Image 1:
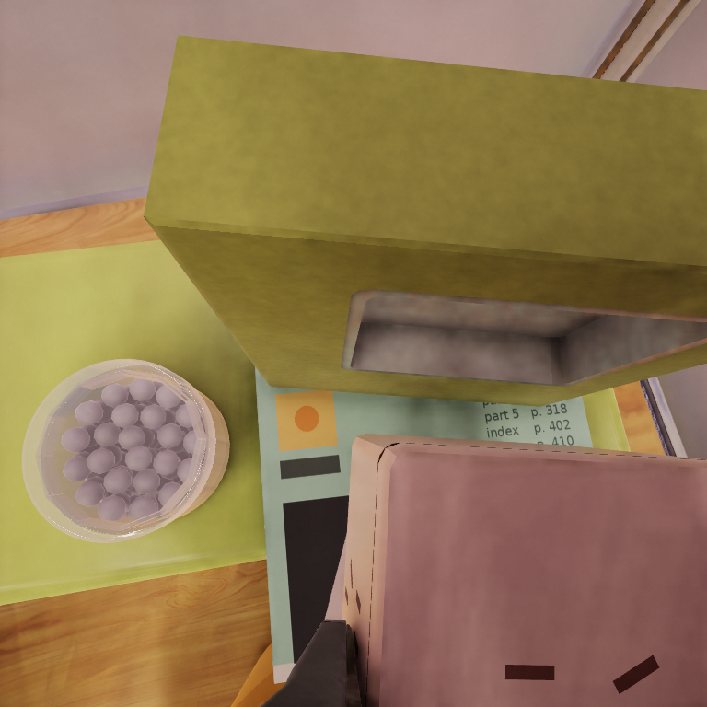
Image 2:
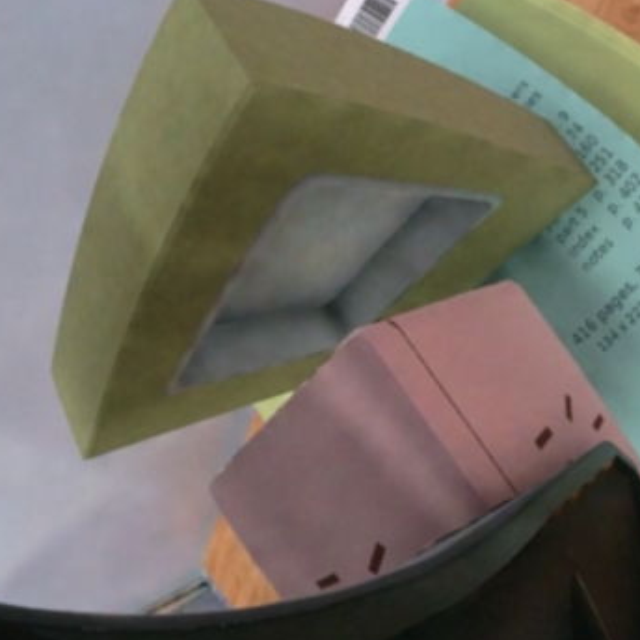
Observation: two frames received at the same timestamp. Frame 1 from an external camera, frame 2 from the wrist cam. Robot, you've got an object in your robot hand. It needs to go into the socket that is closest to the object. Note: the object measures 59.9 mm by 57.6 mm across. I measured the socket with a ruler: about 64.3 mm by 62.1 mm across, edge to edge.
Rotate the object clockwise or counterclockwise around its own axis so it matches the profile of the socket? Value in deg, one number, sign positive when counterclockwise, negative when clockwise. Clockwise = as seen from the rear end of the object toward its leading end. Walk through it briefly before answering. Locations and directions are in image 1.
Across its leading end, its midline runs from (366, 436) to (643, 452)
Matched to the socket, that would run from (366, 436) to (646, 452)
So it's rolled about 2° clockwise
=> 2
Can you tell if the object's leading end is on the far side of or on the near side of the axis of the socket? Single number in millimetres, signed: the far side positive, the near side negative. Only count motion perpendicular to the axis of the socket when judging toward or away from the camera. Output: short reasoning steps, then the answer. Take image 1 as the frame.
Image 1: leading end at (508, 444), socket at (493, 352)
Image 2: leading end at (358, 376), socket at (334, 290)
Let g be the gap along the axis, d the offset away from image 1's camera, and s the offset to the right in image 1
s ≈ 2.8 mm
In image 1 it looks 18.9 mm out along the axis: 0.97 g + 0.24 d = 18.9
In image 2 it looks -4.8 mm across the axis (right is positive): 0.88 d + 0.48 s = -4.8
Solving: g = 21.2 mm, d = -7.0 mm
=> -7.0
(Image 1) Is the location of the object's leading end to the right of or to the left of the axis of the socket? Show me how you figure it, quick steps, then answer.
Leading end at (508, 444), socket at (493, 352)
Gap along the axis ≈ 21.2 mm
Pushed straight in, it lands at (507, 344)
Its miss has a component of 13.3 px right
Scale that way ≈ 4.68 px/mm
Offset = 13.3 / 4.68 = 2.8 mm
=> right
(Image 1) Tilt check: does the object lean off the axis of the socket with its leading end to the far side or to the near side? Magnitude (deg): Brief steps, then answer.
If it were straight, the object would be seen about 87° from end-on
It's seen about 92° from end-on
Its rear end leans 92 - 87 = 5° to the far side, so its leading end points to the near side
=> 5° to the near side
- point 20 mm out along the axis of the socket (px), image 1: (494, 440)
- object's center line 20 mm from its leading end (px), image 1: (507, 546)
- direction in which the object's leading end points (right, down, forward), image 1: [0.06, -0.99, 0.15]
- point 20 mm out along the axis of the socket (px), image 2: (378, 364)
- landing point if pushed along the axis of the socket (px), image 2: (310, 294)
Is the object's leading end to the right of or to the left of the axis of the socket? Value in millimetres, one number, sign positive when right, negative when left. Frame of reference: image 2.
-5.0
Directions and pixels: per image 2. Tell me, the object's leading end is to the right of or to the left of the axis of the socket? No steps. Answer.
left
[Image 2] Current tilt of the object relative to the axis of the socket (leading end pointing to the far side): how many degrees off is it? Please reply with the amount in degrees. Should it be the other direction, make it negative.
-3
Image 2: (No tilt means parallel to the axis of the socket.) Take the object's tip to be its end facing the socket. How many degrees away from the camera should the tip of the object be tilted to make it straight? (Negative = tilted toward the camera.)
3°
